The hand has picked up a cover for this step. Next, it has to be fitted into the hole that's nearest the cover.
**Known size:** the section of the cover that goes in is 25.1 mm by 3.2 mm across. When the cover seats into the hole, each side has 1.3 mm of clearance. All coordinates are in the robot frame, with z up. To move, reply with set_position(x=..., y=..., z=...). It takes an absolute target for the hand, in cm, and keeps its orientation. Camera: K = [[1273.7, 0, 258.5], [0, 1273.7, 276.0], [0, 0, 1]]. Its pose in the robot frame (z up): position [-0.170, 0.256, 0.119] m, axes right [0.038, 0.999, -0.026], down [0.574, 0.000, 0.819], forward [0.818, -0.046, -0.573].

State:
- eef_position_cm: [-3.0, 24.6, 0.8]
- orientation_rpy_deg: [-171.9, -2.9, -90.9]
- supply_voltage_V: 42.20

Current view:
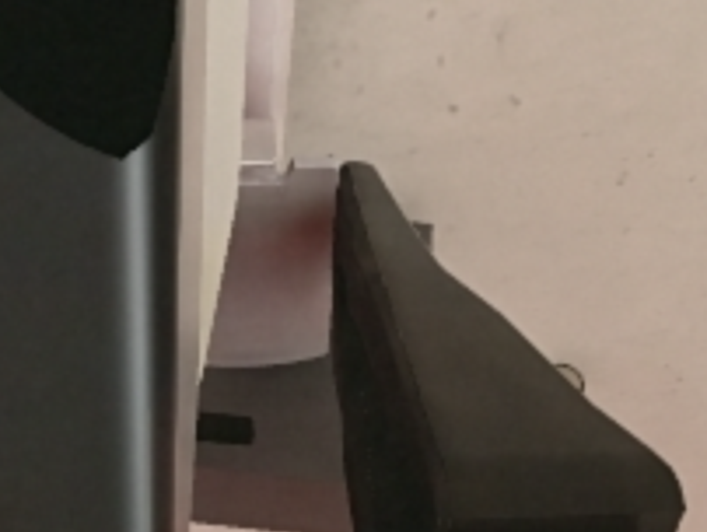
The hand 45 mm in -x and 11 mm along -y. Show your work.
Now at [-3.0, 24.6, 0.8]
Move by [-4.5, -1.1, 0.0]
x: -3.0 - 4.5 = -7.5
y: 24.6 - 1.1 = 23.5
z: 0.8 + 0.0 = 0.8
So: set_position(x=-7.5, y=23.5, z=0.8)
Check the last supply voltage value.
42.20 V
